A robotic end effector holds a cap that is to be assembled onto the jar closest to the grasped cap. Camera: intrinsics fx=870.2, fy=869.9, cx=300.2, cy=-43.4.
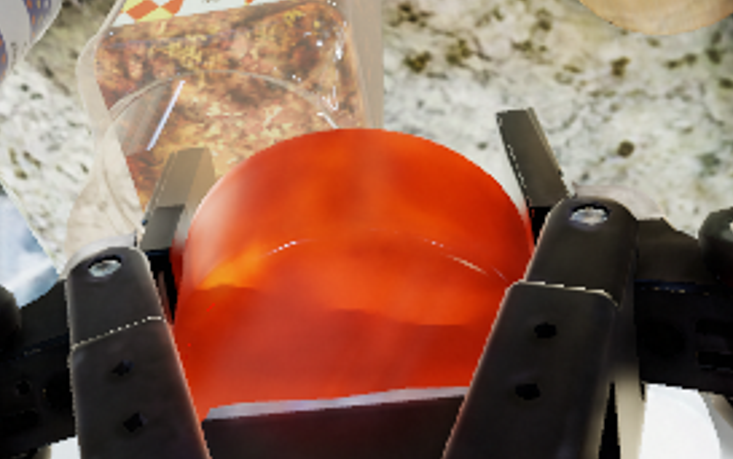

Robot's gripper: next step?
Shift the cap 24.9 mm left and 6.4 mm farther from the camera. Then slide it straight on.

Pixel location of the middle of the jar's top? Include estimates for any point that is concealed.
(209, 265)

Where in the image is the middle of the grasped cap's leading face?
(356, 267)

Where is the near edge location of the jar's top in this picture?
(216, 143)

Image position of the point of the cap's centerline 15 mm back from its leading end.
(359, 341)

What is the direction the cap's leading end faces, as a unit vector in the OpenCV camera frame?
[0.04, -0.42, 0.91]

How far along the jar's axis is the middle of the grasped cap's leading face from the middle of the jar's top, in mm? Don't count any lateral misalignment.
3.3 mm

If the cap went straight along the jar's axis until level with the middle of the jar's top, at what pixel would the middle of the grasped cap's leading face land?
(356, 253)

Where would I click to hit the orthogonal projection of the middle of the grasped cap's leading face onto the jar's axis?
(206, 279)
